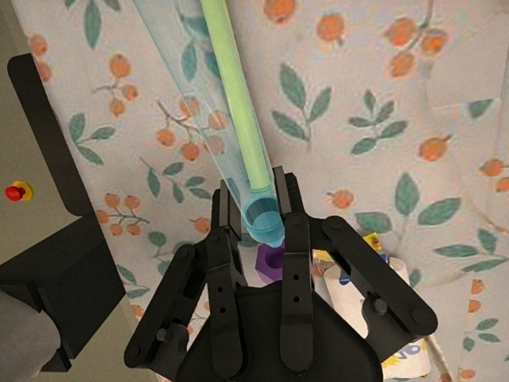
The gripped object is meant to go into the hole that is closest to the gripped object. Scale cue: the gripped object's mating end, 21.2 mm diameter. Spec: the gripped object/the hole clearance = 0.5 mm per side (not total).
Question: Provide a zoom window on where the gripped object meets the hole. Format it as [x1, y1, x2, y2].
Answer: [210, 180, 330, 300]
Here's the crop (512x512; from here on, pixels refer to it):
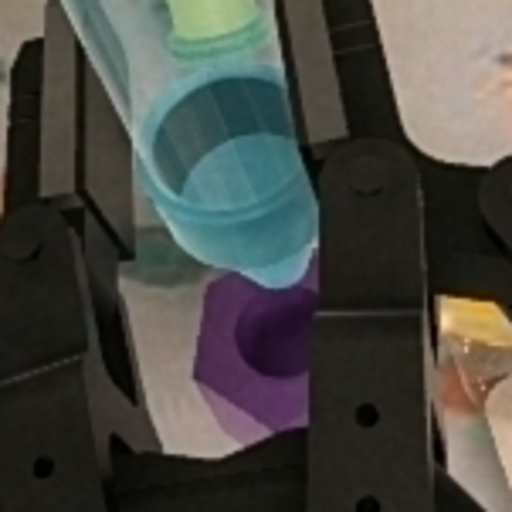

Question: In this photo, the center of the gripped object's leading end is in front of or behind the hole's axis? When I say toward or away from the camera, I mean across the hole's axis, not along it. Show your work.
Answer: Leading end at (280, 264), hole at (284, 330)
Gap along the axis ≈ 32.0 mm
Pushed straight in, it lands at (308, 340)
Its miss has a component of 18.1 px toward the viewer
Scale that way ≈ 4.18 px/mm
Offset = 18.1 / 4.18 = 4.3 mm
Answer: In front

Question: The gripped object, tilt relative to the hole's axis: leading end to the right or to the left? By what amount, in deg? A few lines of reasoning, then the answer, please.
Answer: Leading end at (280, 264)
50 mm back along its center line: (217, 109)
If it were straight, that would be at (221, 106)
The difference has a component of 4.4 px to the left
At about 6.17 px/mm, that's 4.4 / 6.17 = 0.7 mm
Its tail end leans asin(0.7 / 50) = 1° that way, so its leading end points to the right
Answer: Right, 1°

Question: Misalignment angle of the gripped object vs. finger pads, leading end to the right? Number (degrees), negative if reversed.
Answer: 0

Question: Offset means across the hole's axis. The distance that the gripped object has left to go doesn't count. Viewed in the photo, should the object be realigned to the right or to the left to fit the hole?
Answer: Left

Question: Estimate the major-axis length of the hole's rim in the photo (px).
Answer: 101 px

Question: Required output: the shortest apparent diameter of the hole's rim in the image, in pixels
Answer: 91 px
